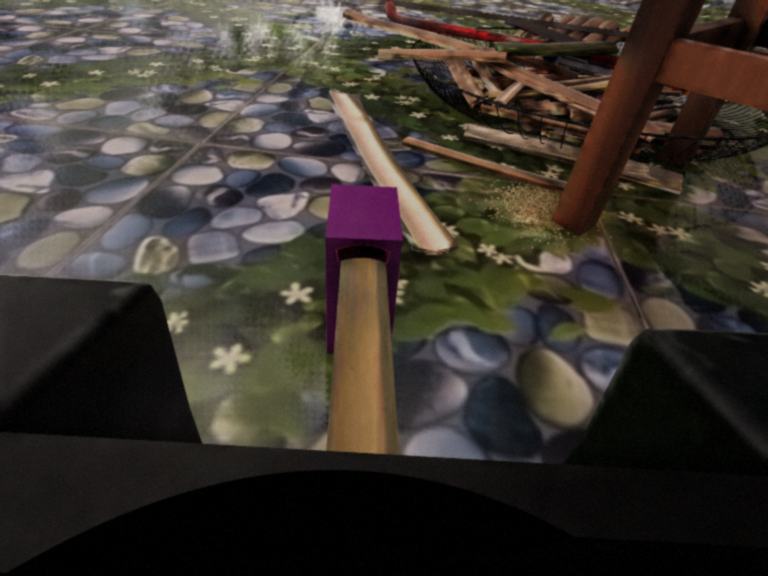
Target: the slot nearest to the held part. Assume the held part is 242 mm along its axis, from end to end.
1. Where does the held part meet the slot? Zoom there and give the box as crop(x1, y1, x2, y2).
crop(270, 190, 480, 400)
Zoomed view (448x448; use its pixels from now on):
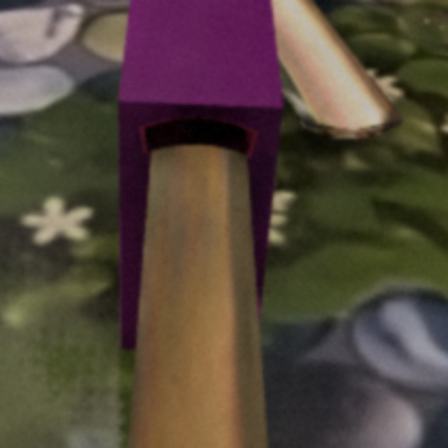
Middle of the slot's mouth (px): (198, 136)
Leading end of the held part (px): (199, 157)
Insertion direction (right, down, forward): [-0.03, -0.63, 0.78]
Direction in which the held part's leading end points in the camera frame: [-0.03, -0.56, 0.83]
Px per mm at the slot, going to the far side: 3.5
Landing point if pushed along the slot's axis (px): (199, 145)
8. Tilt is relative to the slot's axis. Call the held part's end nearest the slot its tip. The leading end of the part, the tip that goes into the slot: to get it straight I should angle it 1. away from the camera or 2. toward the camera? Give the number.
2
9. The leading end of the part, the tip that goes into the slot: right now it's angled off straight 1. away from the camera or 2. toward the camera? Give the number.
1
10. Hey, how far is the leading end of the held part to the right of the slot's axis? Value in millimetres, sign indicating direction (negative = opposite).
0.2
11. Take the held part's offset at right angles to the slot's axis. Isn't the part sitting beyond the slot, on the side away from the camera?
Yes
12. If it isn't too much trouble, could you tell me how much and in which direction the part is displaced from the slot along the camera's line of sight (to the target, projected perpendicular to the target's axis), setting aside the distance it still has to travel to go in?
2.8 mm away from the camera
